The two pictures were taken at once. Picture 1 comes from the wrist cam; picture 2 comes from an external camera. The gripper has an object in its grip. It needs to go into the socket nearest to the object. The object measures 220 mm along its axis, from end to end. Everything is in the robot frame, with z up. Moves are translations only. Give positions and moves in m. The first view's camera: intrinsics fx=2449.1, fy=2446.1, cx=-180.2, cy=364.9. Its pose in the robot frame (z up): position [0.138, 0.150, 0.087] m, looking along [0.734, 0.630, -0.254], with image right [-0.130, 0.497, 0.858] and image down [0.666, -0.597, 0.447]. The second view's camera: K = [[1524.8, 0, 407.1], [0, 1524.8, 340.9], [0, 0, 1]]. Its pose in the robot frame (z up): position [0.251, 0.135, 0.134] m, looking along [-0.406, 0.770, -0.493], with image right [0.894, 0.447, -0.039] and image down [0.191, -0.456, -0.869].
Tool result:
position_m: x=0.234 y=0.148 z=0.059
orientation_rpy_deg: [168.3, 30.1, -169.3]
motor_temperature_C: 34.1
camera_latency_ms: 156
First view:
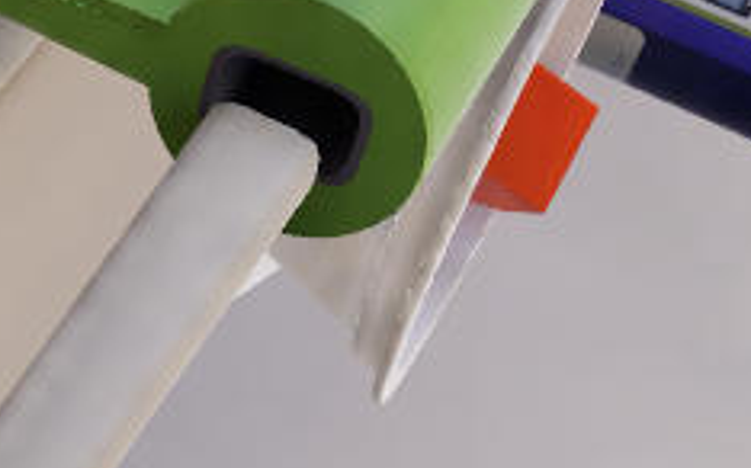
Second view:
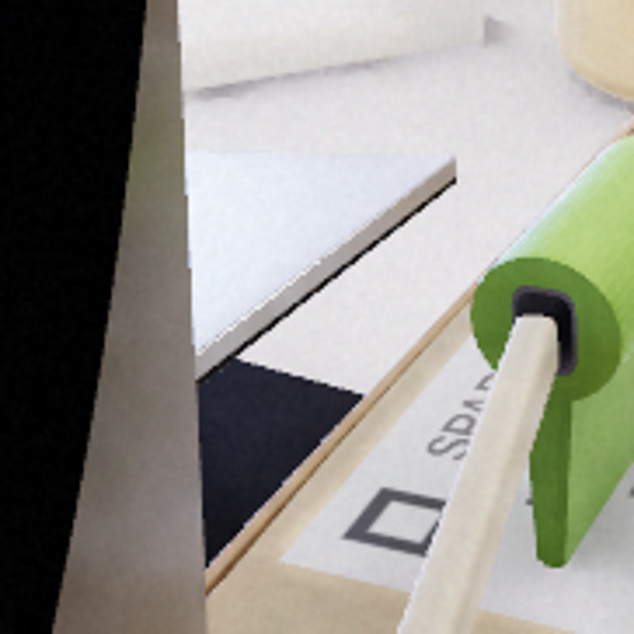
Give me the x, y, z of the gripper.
x=0.234 y=0.148 z=0.059
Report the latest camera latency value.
156 ms
